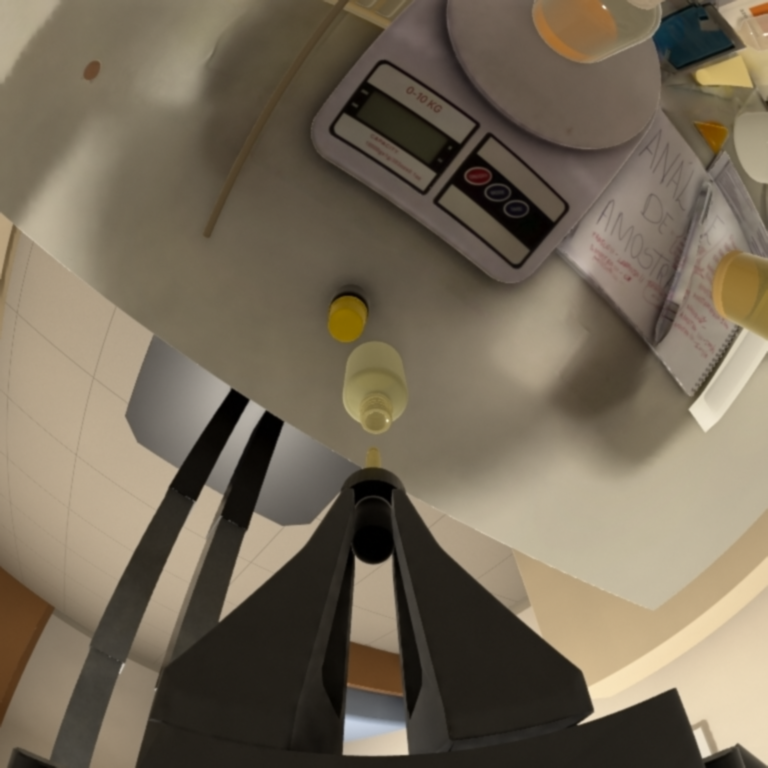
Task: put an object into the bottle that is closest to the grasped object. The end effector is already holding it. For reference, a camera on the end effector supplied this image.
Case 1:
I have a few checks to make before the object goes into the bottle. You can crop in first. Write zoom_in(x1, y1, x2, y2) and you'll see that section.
zoom_in(320, 390, 430, 500)
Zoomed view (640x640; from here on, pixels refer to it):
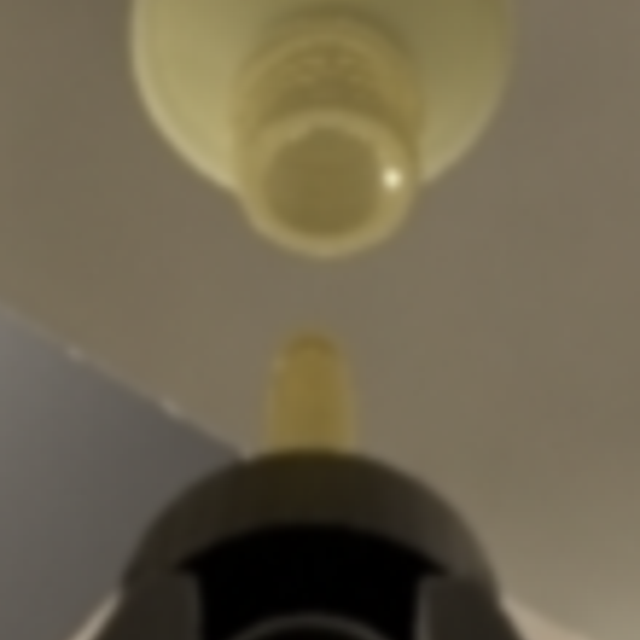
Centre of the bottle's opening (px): (327, 182)
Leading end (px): (310, 355)
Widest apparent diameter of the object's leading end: 64 px
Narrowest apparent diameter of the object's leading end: 61 px
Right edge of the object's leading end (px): (343, 355)
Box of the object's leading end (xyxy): [279, 325, 342, 386]
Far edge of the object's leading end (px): (311, 386)
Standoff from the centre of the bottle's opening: 19.5 mm
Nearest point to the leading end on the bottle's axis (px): (330, 302)
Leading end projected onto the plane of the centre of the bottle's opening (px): (309, 233)
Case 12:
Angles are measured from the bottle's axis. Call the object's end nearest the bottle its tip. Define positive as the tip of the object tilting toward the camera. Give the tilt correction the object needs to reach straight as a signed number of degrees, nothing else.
20.8
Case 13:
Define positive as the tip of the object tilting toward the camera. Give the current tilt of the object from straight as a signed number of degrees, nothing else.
-20.8
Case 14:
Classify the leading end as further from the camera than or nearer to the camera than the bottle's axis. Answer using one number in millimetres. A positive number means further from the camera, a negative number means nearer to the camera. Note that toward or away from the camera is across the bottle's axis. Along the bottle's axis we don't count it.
+5.6
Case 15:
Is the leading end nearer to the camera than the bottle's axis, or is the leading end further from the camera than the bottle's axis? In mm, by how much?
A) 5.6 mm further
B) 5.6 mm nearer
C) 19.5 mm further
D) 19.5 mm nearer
A
